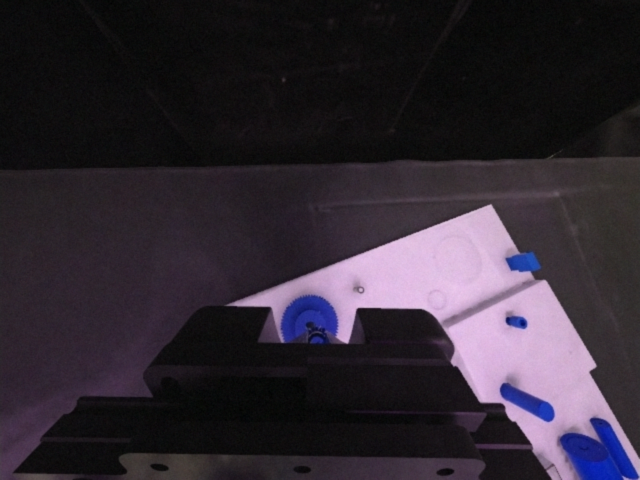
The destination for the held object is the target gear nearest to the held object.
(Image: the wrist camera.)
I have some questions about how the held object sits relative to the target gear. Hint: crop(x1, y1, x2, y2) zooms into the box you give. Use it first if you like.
crop(260, 290, 360, 390)
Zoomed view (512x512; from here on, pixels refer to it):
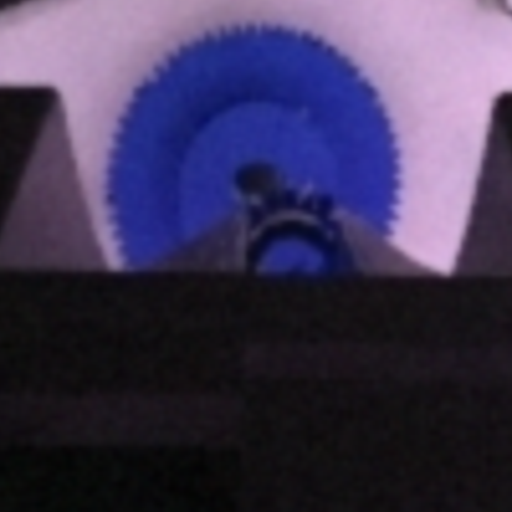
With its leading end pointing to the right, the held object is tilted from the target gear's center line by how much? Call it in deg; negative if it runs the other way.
4.4
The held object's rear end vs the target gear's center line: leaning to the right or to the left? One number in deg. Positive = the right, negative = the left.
-4.4
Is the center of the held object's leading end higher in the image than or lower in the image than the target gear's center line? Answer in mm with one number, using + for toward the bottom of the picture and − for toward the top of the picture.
3.8
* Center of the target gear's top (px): (258, 187)
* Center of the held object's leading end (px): (290, 253)
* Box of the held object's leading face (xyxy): [223, 180, 358, 329]
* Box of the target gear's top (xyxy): [174, 99, 342, 279]
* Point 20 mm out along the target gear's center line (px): (265, 208)
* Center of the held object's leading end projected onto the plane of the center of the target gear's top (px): (275, 208)
